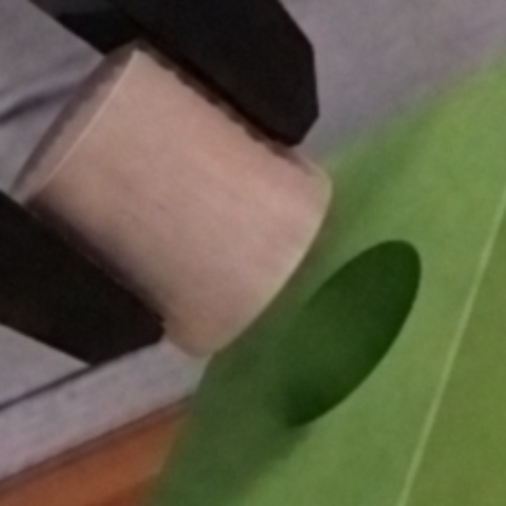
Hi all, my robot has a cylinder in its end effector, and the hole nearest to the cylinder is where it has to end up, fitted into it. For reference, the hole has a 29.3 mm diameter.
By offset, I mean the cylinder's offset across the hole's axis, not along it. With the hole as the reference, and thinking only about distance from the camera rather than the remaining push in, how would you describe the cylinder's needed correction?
Further from the camera

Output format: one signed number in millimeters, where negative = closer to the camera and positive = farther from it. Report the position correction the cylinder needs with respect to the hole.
2

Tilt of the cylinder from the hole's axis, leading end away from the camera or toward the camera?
toward

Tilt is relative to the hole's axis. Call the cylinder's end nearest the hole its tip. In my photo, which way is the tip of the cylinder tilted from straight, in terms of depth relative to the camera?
Toward the camera
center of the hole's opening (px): (339, 332)
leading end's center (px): (258, 266)
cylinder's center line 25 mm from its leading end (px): (98, 144)
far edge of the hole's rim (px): (304, 305)
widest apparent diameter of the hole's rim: 226 px
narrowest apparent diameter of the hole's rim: 94 px
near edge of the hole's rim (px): (379, 363)
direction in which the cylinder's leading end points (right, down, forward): [0.77, 0.56, 0.31]
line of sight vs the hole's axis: 65°
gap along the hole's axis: 15 mm
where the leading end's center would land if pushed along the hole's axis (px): (346, 334)
